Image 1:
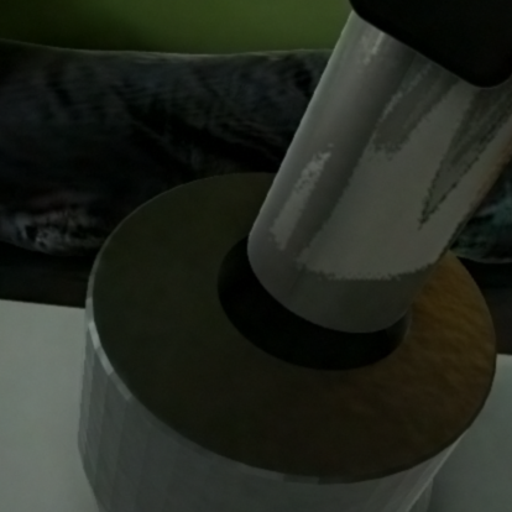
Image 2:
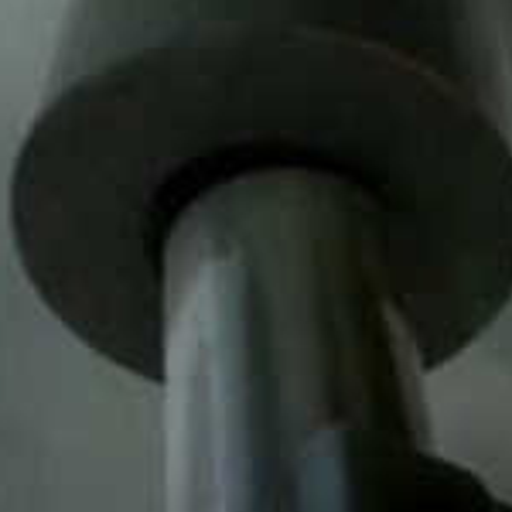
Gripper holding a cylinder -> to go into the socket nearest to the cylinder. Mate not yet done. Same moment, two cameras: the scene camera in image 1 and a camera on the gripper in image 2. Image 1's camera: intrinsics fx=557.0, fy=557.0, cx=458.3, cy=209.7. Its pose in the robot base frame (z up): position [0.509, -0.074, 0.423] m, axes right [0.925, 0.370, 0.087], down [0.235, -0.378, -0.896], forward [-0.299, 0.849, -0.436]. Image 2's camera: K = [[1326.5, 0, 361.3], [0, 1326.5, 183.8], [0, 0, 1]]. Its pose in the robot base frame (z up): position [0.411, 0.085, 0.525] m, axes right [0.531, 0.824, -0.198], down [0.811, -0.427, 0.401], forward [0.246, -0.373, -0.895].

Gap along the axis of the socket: 3.9 mm
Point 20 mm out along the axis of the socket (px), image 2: (261, 347)
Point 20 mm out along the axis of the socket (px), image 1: (353, 207)
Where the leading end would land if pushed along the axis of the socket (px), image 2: (282, 233)
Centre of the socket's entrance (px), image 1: (321, 289)
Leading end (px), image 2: (281, 253)
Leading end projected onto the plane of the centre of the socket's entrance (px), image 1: (327, 282)
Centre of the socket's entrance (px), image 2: (270, 242)

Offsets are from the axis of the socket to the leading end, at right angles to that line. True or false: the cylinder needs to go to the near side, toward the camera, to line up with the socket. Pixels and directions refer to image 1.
True

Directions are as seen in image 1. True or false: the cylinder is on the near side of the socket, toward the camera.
False

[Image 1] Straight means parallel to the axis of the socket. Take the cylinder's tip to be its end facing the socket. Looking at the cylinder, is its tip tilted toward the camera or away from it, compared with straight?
toward

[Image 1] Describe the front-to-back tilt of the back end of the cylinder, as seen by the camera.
Leaning away from the camera
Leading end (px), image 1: (333, 267)

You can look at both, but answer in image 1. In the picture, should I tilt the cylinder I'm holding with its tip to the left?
No

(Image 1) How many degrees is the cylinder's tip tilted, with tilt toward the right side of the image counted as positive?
-6.3°
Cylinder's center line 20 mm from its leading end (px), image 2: (293, 362)
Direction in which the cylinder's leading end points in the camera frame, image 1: [-0.50, 0.75, 0.44]
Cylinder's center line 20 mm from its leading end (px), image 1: (379, 185)

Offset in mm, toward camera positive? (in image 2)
1.8 mm
